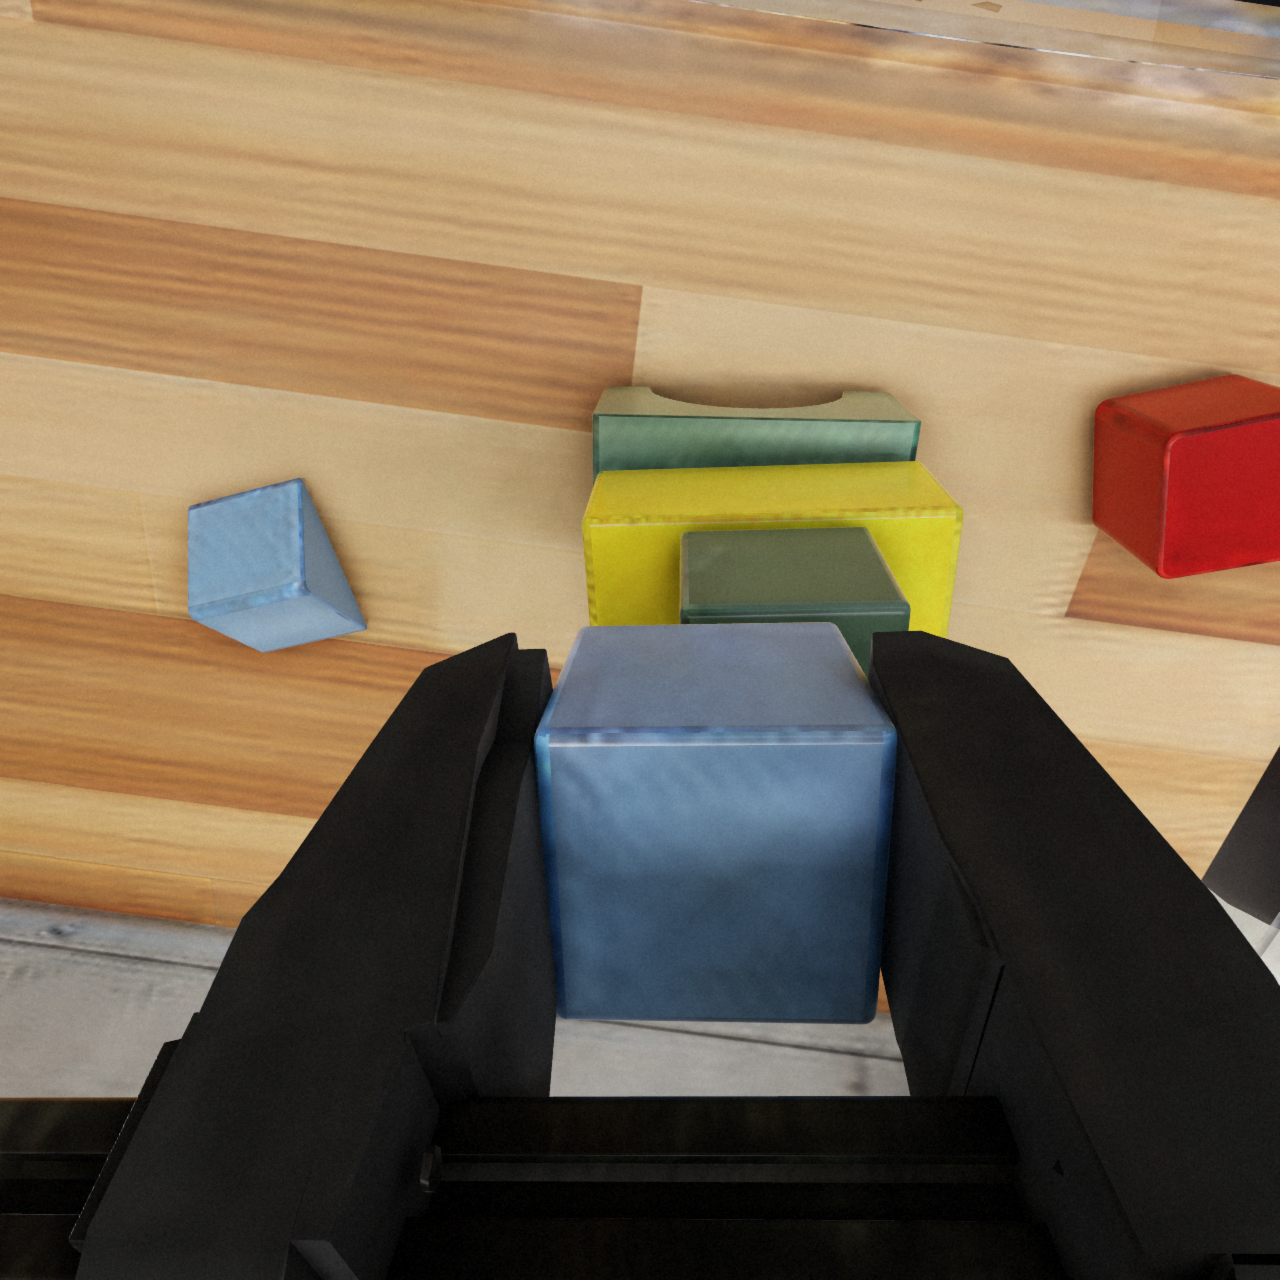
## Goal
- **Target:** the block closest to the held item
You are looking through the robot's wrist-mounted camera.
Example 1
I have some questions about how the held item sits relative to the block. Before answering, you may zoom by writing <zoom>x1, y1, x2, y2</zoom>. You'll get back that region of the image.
<zoom>300, 420, 930, 1050</zoom>
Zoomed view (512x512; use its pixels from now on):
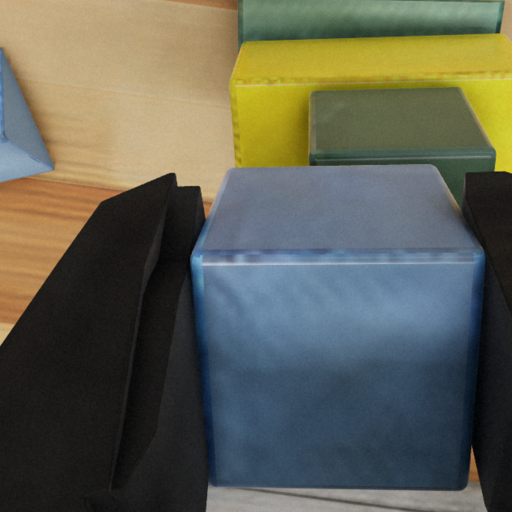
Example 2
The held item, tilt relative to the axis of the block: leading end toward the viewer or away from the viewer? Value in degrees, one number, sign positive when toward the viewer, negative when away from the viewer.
-9
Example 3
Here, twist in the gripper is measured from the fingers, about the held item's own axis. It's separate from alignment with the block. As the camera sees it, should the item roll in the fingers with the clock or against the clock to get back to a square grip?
against the clock
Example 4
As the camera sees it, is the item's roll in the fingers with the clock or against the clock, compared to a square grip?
with the clock
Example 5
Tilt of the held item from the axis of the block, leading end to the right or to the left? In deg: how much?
1 degree left
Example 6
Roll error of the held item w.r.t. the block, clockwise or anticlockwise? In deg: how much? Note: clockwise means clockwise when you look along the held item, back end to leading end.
1 degree clockwise
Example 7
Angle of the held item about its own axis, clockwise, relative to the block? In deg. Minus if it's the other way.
1
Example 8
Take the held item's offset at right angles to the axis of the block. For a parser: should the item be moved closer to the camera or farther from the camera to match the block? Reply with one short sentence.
It should be moved farther from the camera.
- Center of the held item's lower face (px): (330, 258)
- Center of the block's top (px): (399, 232)
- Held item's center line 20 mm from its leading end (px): (334, 330)
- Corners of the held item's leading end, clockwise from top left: (225, 164), (436, 162), (428, 346), (234, 345)
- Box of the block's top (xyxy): [307, 149, 499, 306]
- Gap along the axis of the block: 14.1 mm
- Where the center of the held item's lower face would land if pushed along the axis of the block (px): (328, 210)
